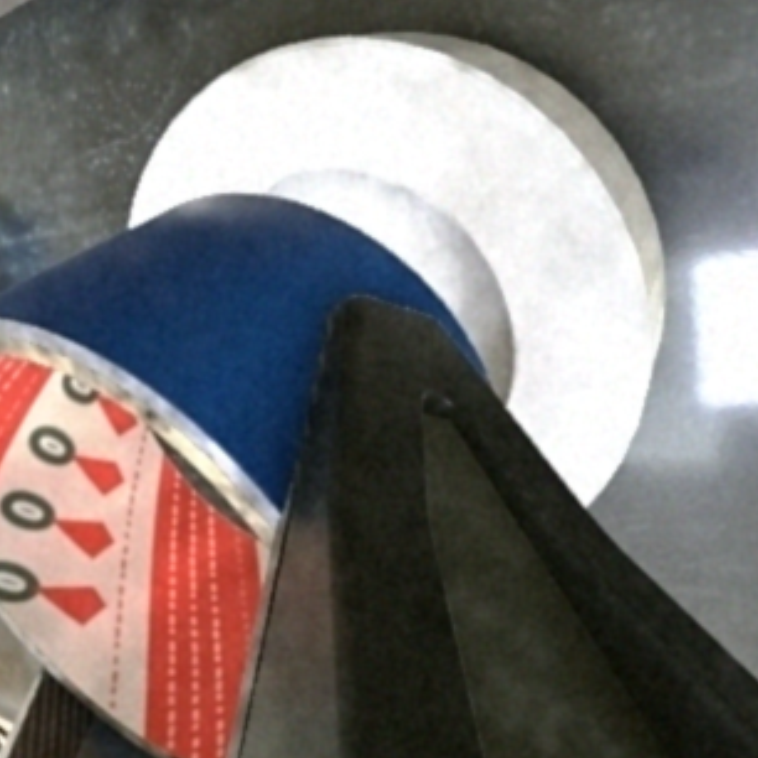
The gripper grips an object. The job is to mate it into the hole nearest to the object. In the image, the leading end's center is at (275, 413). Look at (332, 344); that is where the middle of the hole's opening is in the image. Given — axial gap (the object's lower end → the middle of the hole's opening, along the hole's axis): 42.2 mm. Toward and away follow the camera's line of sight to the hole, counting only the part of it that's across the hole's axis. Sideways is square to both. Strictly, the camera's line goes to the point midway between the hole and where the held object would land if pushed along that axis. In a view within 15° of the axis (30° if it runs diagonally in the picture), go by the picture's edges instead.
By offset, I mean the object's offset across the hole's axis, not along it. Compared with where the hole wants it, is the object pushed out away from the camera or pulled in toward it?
Pulled in
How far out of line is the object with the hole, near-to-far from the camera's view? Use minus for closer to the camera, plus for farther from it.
-9.5 mm
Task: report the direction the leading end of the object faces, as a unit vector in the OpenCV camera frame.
[0.56, -0.49, 0.67]
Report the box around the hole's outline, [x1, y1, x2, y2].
[192, 165, 513, 493]
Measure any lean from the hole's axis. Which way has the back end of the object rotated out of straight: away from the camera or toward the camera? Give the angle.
Away from the camera, 4.1°
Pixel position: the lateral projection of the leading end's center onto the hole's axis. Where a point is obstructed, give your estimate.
(236, 423)
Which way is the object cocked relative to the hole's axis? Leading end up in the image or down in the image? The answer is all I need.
up
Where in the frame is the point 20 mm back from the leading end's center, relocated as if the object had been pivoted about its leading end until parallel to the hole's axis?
(214, 466)
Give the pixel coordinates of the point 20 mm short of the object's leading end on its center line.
(214, 474)
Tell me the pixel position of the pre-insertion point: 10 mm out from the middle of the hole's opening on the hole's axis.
(312, 360)
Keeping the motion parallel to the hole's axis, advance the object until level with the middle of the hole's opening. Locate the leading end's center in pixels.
(367, 333)
